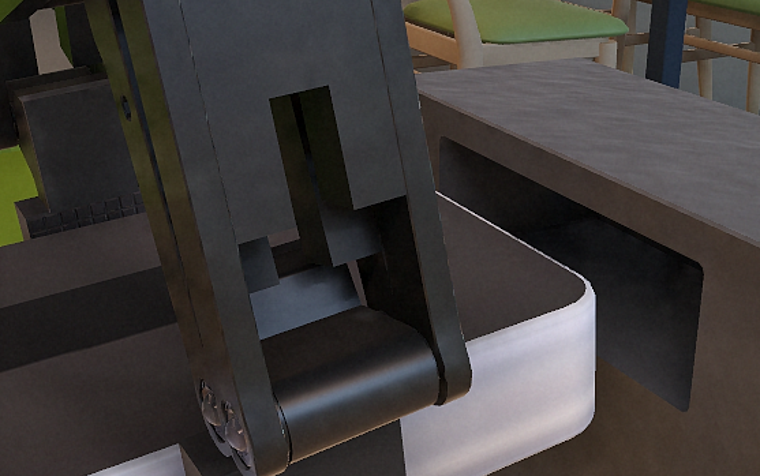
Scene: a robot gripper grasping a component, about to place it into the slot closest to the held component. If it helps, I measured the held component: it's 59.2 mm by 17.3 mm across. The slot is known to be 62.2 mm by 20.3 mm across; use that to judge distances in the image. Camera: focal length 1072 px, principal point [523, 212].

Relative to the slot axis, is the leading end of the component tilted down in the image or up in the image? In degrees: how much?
up, 4.4°

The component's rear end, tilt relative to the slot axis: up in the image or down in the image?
down

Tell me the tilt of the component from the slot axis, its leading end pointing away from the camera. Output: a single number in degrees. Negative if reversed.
-2.1
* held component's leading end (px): [482, 270]
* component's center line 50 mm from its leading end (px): [111, 387]
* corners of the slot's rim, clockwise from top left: [439, 133], [705, 265], [688, 416], [437, 249]
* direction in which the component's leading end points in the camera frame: [0.82, -0.24, 0.51]
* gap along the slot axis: 11.0 mm
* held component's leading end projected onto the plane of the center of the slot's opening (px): [547, 256]
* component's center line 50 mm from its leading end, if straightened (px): [106, 354]
